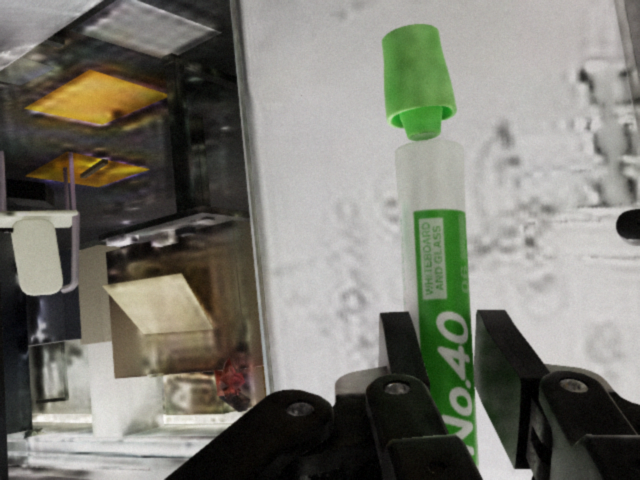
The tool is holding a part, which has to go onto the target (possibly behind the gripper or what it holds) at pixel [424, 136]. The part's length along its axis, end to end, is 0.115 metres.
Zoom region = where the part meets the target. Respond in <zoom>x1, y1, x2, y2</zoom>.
<zoom>330, 100, 510, 280</zoom>
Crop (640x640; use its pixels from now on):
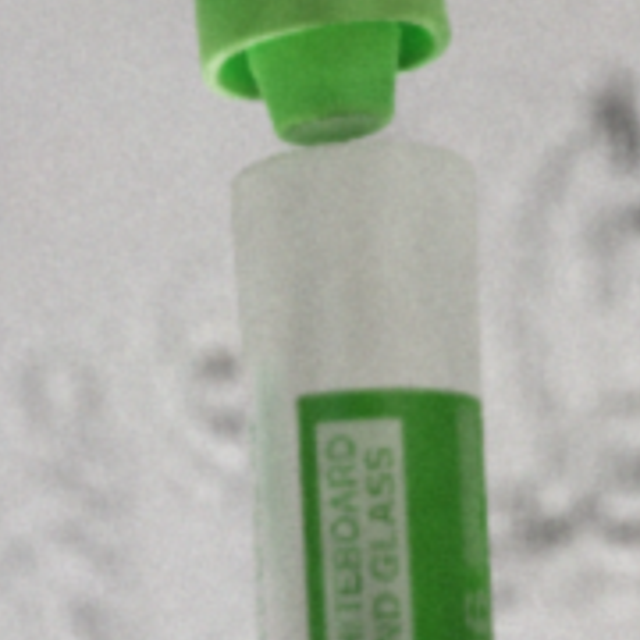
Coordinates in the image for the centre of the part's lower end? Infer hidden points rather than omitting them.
[350, 173]
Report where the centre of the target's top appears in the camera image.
[335, 130]
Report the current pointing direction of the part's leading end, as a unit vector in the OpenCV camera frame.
[-0.02, -0.99, 0.15]
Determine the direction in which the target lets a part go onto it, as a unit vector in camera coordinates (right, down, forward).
[-0.11, -0.98, 0.14]
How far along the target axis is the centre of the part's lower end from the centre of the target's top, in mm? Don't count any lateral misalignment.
2.8 mm
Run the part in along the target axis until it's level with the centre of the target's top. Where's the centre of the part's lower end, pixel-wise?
[345, 138]
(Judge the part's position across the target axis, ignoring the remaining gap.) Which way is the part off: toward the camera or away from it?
Away from the camera, 2.7 mm.
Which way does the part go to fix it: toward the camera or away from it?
Toward the camera, 2.7 mm.
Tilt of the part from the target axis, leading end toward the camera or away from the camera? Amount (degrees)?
Away, 1.9 deg
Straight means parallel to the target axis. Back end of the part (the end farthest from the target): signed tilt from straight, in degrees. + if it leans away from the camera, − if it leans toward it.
-1.9°
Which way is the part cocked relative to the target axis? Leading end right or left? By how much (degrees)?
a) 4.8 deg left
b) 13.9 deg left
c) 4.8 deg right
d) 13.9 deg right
c
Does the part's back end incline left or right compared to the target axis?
Left
